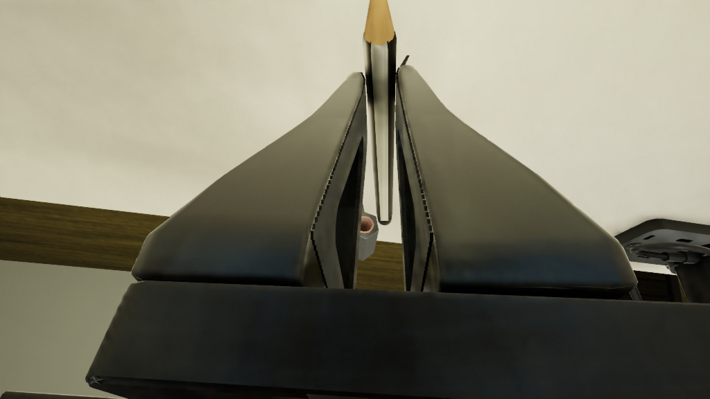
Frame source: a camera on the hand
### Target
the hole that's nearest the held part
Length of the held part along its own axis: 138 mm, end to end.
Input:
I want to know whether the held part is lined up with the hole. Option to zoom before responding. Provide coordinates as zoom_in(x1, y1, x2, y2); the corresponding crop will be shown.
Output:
zoom_in(330, 170, 430, 270)
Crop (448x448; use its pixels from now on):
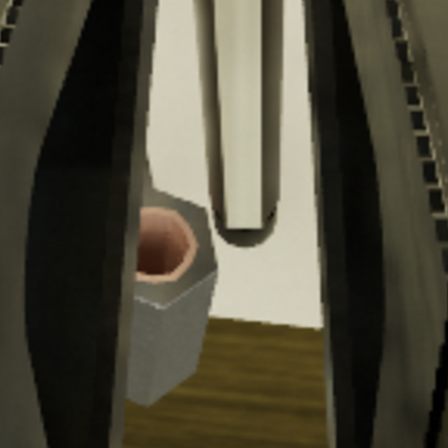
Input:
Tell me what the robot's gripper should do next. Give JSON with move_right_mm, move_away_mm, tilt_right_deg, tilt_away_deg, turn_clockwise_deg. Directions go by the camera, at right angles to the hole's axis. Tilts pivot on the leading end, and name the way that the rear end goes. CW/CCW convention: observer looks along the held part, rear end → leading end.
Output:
{"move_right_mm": -10.0, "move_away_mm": -4.3, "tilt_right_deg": 6, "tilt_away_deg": 7, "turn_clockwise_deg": 0}
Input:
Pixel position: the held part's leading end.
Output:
(245, 221)
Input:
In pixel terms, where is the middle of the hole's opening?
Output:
(153, 244)
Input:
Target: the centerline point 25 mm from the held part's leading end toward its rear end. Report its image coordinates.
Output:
(242, 136)
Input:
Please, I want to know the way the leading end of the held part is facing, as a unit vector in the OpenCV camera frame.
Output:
[0.08, 0.40, 0.91]
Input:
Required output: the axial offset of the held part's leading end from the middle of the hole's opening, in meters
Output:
0.002
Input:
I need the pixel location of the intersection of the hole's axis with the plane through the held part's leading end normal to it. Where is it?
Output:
(154, 236)
